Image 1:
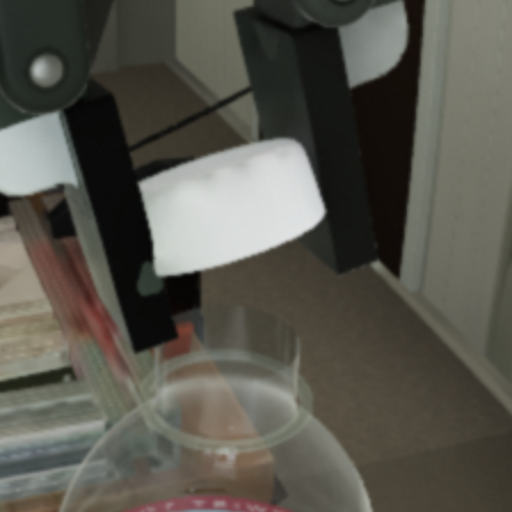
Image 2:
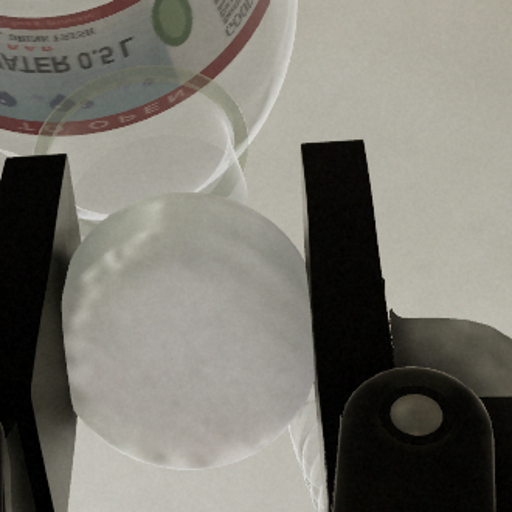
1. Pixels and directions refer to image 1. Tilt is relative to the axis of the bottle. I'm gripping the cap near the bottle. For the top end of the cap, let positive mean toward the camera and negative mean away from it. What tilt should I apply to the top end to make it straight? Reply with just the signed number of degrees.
15
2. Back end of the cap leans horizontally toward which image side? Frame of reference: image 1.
Left
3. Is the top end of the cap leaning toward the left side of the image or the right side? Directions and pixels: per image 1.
Left side
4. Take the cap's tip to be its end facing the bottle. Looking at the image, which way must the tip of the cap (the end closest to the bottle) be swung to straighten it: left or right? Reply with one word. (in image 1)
left
